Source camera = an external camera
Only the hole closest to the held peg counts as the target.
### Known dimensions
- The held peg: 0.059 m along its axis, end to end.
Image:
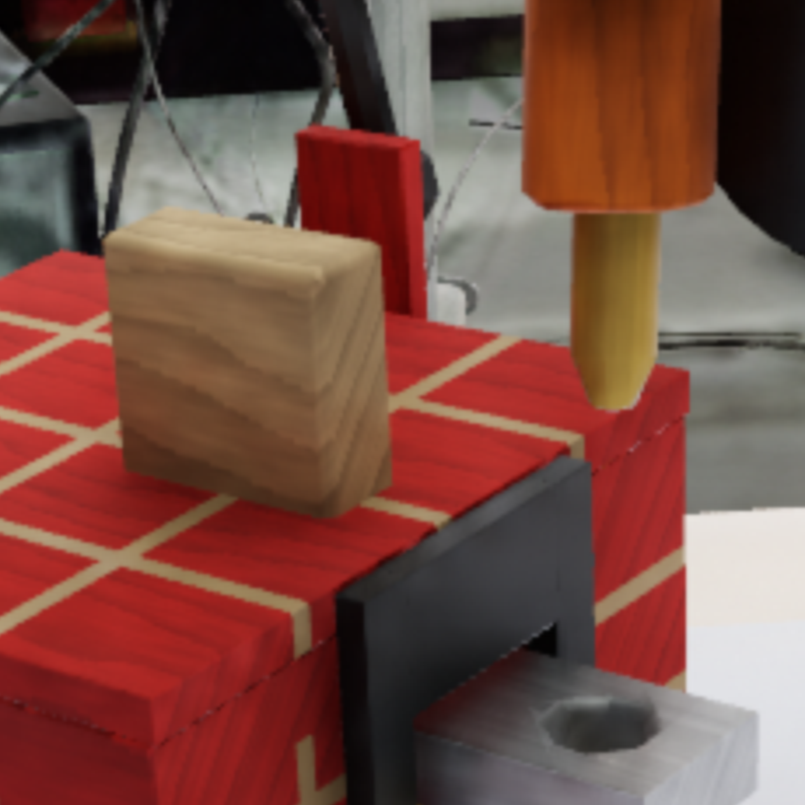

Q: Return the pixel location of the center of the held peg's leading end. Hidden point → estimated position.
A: [612, 407]

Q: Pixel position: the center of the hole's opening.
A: [599, 723]

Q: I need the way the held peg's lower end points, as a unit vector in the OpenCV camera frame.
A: [0.03, 0.97, 0.26]

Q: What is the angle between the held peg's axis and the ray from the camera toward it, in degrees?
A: 80 degrees

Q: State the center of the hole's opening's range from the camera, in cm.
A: 24.5 cm

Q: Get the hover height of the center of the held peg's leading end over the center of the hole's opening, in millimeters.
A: 22.6 mm

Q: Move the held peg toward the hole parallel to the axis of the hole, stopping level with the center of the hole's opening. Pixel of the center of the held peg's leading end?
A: [617, 677]

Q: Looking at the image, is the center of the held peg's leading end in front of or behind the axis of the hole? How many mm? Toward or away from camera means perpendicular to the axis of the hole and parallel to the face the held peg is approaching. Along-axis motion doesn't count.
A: Behind, 7.8 mm

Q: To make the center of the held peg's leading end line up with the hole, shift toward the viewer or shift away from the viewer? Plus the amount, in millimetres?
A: Toward, 7.8 mm

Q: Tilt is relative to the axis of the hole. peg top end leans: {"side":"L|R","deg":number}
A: {"side":"R","deg":2}

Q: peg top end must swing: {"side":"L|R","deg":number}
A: {"side":"L","deg":2}

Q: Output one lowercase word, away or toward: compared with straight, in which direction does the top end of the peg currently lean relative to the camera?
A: away

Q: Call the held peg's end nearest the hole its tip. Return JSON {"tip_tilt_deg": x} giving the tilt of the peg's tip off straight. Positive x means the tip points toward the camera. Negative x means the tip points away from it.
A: {"tip_tilt_deg": 13}

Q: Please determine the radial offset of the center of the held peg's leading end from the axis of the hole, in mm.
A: 7.9 mm
